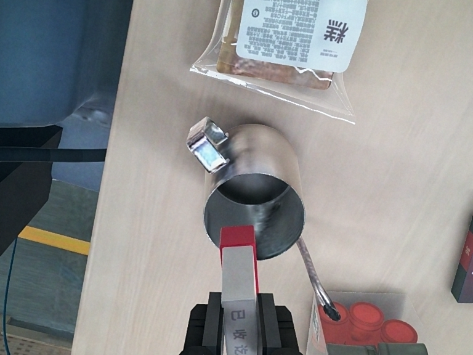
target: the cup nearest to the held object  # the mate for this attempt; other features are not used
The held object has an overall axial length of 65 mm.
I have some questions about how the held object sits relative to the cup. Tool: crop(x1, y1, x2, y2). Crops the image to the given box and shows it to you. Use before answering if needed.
crop(90, 75, 370, 355)
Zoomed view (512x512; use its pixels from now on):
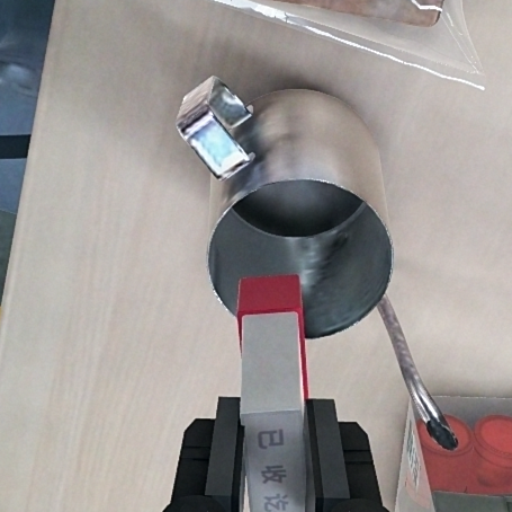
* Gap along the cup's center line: 35 mm
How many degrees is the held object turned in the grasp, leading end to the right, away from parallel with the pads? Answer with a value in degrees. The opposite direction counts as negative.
0
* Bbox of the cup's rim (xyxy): [208, 180, 391, 338]
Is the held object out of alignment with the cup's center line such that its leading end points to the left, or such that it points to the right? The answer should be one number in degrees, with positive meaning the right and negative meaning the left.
-1
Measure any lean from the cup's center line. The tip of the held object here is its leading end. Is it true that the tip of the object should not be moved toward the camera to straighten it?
No
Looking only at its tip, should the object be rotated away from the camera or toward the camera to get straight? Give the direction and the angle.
Toward the camera, 7°
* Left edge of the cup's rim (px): (208, 264)
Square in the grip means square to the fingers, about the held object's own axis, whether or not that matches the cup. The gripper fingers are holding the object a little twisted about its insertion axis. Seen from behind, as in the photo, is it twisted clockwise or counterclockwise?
Counterclockwise
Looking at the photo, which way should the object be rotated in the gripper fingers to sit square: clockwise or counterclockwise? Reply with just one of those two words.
clockwise
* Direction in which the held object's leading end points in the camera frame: [0.00, -0.31, 0.95]
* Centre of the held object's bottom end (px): (274, 334)
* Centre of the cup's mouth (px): (299, 263)
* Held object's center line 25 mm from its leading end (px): (274, 378)
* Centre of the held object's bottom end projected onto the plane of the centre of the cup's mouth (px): (274, 273)
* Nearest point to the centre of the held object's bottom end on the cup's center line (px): (302, 323)
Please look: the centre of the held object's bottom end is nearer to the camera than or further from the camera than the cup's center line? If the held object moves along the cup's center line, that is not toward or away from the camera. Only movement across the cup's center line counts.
Further
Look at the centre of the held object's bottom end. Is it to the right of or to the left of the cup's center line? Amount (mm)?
9 mm left
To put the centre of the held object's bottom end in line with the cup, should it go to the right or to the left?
Right
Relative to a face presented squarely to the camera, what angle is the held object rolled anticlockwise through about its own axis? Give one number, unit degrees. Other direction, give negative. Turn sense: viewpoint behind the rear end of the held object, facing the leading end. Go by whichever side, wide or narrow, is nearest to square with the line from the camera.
+3
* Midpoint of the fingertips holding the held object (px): (275, 449)
